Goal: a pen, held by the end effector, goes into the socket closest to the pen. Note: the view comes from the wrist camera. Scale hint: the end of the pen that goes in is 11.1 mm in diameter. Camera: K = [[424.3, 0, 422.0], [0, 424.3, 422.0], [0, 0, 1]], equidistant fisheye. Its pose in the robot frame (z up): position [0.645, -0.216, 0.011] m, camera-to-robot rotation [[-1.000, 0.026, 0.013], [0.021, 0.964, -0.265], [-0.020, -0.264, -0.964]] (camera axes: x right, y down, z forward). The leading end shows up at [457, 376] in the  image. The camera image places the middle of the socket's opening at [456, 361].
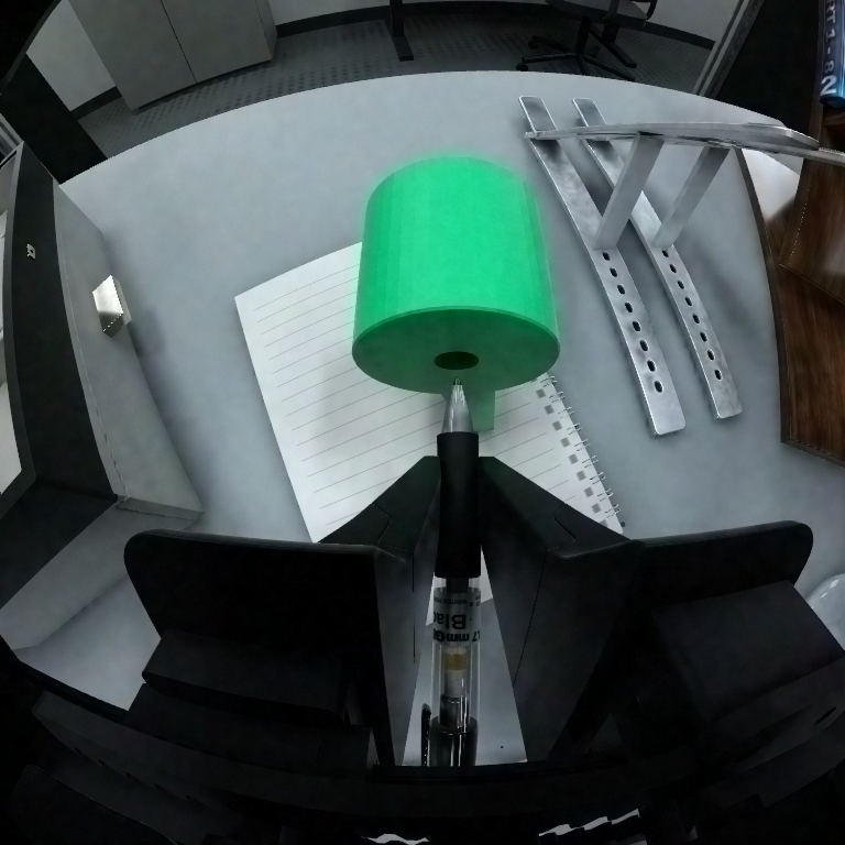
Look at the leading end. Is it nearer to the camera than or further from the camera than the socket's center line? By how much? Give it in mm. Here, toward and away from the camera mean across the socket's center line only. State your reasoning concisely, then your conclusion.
Leading end at [457, 376], socket at [456, 361]
Gap along the axis ≈ 2.7 mm
Pushed straight in, it lands at [457, 367]
Its miss has a component of 6.6 px further from the camera
Scale that way ≈ 1.44 px/mm
Offset = 6.6 / 1.44 = 4.6 mm
=> Further, 4.6 mm
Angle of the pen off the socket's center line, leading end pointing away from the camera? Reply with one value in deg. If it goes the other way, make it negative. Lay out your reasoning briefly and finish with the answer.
If it were straight, the pen would be seen about 69° from end-on
It's seen about 69° from end-on
Its back end leans 69 - 69 = 0°
=> 0
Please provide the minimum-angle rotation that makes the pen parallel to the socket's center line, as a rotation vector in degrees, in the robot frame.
[1, 0, 0]
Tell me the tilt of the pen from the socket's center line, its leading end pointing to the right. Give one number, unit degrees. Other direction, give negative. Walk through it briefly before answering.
Leading end at [457, 376]
50 mm back along its center line: [457, 563]
If it were straight, that would be at [458, 563]
The difference has a component of 0.7 px to the left
At about 3.94 px/mm, that's 0.7 / 3.94 = 0.2 mm
Its back end leans asin(0.2 / 50) = 0° that way
=> 0
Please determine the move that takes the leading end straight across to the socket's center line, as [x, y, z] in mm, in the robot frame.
[0.5, 0.0, 4.5]
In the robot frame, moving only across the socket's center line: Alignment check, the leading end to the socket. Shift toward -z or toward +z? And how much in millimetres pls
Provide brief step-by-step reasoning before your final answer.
Move to the right ≈ -0.2 mm, along [-1.00, 0.03, 0.06]
Move further from the camera ≈ -4.6 mm, along [-0.06, 0.00, -1.00]
z: -0.2 × 0.06 + -4.6 × -1.0 = 4.6 mm
=> +z, 4.6 mm
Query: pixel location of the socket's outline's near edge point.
[456, 351]
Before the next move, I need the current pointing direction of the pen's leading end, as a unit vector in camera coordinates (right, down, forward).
[0.01, -0.97, 0.25]
